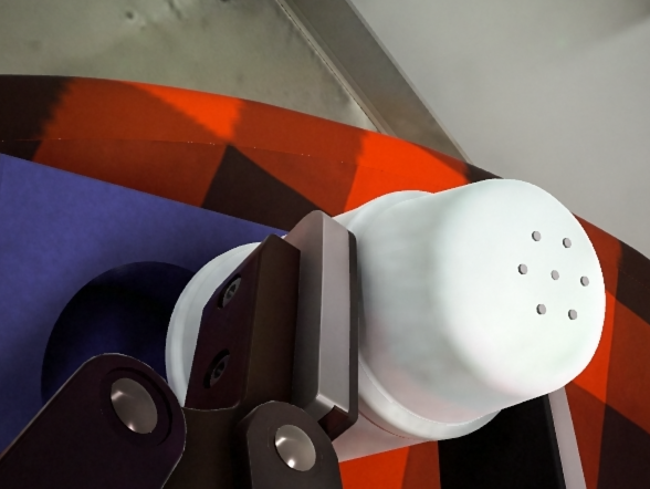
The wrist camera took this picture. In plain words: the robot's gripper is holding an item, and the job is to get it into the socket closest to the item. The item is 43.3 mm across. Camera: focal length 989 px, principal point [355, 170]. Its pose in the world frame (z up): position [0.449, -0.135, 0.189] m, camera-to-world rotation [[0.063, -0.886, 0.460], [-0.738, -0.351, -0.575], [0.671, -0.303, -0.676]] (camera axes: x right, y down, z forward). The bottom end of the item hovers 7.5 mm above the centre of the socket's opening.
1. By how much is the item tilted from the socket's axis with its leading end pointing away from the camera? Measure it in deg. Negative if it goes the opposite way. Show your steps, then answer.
If it were straight, the item would be seen about 39° from end-on
It's seen about 31° from end-on
Its back end leans 39 - 31 = 8° toward the camera, so its leading end points away from the camera
So: 8

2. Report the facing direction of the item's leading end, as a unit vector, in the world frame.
[0.06, -0.13, -0.99]

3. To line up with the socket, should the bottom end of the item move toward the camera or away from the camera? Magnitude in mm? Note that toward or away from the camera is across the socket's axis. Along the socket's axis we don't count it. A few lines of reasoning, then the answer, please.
Leading end at [272, 359], socket at [163, 386]
Gap along the axis ≈ 7.5 mm
Pushed straight in, it lands at [247, 366]
Its miss has a component of 87.1 px away from the camera
Scale that way ≈ 4.53 px/mm
Offset = 87.1 / 4.53 = 19.2 mm
So: Toward, 19.2 mm
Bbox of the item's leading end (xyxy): [163, 246, 368, 480]
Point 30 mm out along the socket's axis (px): [267, 356]
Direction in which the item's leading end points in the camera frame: [-0.56, 0.29, 0.77]
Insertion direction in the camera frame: [-0.67, 0.30, 0.68]
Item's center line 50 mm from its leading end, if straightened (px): [475, 301]
